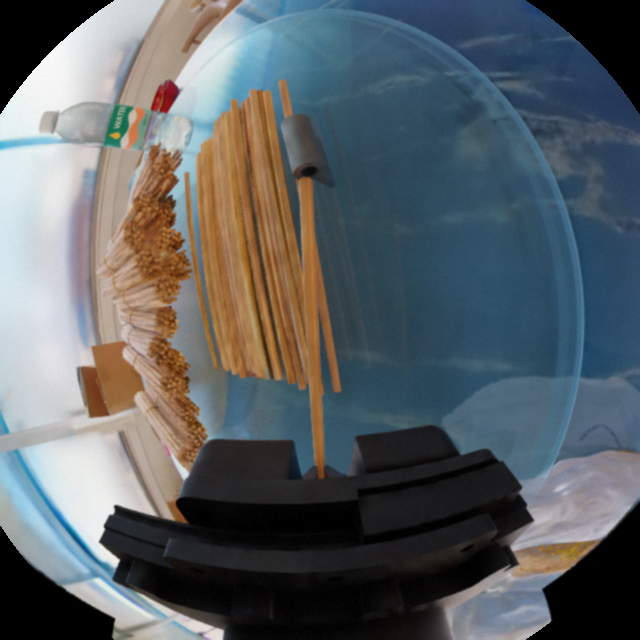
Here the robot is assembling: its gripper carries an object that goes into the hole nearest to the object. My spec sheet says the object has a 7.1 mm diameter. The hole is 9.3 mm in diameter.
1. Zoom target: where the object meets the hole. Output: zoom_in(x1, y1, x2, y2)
zoom_in(260, 130, 360, 230)
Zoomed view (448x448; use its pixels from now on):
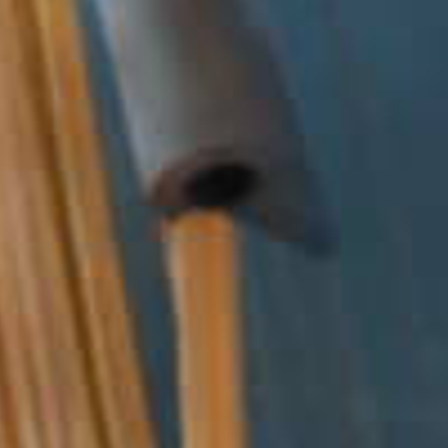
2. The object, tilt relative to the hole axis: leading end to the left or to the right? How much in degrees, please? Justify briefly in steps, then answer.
Leading end at (204, 222)
20 mm back along its center line: (210, 371)
If it were straight, that would be at (240, 360)
The difference has a component of 32.2 px to the left
At about 8.55 px/mm, that's 32.2 / 8.55 = 3.8 mm
Its back end leans asin(3.8 / 20) = 11° that way, so its leading end points to the right
Answer: right, 11°
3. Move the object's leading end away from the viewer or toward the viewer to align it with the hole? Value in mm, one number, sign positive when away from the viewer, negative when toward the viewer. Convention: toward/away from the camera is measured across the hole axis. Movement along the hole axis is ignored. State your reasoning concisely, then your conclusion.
Leading end at (204, 222), hole at (220, 186)
Gap along the axis ≈ 3.4 mm
Pushed straight in, it lands at (199, 200)
Its miss has a component of 8.6 px away from the viewer
Scale that way ≈ 4.28 px/mm
Offset = 8.6 / 4.28 = 2.0 mm
Answer: -2.0
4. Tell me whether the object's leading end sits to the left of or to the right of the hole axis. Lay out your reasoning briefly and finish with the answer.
Leading end at (204, 222), hole at (220, 186)
Gap along the axis ≈ 3.4 mm
Pushed straight in, it lands at (199, 200)
Its miss has a component of 24.8 px to the left
Scale that way ≈ 8.2 px/mm
Offset = 24.8 / 8.2 = 3.0 mm
Answer: left
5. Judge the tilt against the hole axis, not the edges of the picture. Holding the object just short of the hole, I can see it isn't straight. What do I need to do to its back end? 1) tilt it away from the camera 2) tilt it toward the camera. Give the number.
2
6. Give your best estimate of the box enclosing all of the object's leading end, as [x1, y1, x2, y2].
[175, 209, 233, 234]
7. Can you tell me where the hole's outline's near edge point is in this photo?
(215, 165)
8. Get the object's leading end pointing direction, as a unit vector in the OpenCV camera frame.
[-0.05, -1.00, -0.08]
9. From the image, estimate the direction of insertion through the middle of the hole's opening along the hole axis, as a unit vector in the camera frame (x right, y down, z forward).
[-0.23, -0.97, 0.03]
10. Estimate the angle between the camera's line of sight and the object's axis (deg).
64°
